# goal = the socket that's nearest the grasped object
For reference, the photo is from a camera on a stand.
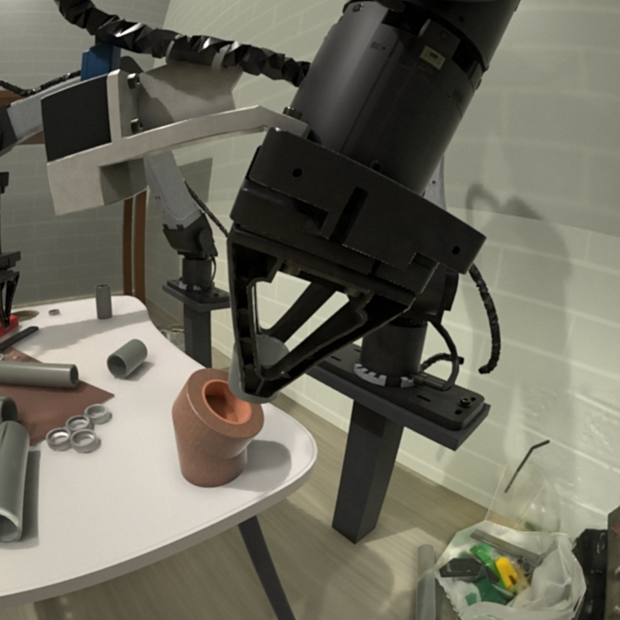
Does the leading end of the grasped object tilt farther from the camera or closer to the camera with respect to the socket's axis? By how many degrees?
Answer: Farther, 10°

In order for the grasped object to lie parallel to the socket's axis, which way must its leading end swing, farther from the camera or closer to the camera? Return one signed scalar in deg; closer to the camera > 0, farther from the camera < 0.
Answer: 10

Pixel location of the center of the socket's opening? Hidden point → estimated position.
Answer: (227, 400)

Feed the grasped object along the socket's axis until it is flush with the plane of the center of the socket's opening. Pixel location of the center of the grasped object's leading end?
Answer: (223, 423)

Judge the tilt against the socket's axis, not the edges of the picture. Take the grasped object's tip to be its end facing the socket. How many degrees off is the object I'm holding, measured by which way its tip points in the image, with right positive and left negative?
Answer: 20°

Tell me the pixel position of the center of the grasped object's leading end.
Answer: (254, 385)

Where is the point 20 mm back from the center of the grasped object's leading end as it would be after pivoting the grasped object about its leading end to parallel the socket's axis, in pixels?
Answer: (277, 357)

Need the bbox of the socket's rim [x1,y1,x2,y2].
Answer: [204, 381, 249, 421]

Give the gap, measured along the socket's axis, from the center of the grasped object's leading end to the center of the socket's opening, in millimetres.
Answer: 32.3 mm

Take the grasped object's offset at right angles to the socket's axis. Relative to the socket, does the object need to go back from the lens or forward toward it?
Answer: Back from the lens, 17.3 mm.

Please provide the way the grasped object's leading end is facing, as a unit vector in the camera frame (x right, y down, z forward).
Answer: [-0.27, 0.84, 0.47]

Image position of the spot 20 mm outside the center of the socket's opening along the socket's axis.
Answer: (244, 378)
